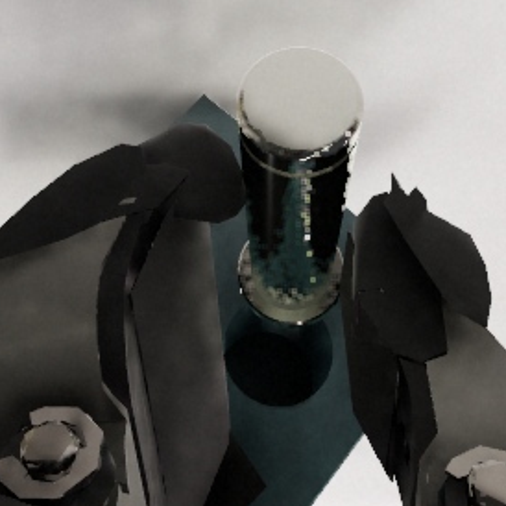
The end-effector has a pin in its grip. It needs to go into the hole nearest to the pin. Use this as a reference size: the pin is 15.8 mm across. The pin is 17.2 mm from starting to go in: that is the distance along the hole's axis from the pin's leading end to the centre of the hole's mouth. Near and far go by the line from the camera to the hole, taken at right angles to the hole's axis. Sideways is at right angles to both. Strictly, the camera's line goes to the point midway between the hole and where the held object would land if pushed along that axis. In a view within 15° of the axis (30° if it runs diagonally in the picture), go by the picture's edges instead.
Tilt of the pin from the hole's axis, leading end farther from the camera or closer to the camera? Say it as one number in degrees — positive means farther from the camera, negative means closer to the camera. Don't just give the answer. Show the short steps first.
Leading end at [290, 275]
50 mm back along its center line: [298, 135]
If it were straight, that would be at [346, 125]
The difference has a component of 25.9 px closer to the camera
At about 8.8 px/mm, that's 25.9 / 8.8 = 2.9 mm
Its tail end leans asin(2.9 / 50) = 3° that way, so its leading end points farther from the camera
So: 3
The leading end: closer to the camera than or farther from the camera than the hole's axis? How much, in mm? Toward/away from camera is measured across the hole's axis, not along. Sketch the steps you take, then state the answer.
Leading end at [290, 275], hole at [278, 349]
Gap along the axis ≈ 17.2 mm
Pushed straight in, it lands at [279, 306]
Its miss has a component of 39.1 px farther from the camera
Scale that way ≈ 5.99 px/mm
Offset = 39.1 / 5.99 = 6.5 mm
So: farther, 6.5 mm
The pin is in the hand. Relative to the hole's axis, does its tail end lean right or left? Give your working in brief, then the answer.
Leading end at [290, 275]
50 mm back along its center line: [298, 135]
If it were straight, that would be at [346, 125]
The difference has a component of 40.8 px left
At about 9.99 px/mm, that's 40.8 / 9.99 = 4.1 mm
Its tail end leans asin(4.1 / 50) = 5° that way, so its leading end points right
So: left
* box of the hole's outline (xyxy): [223, 294, 332, 406]
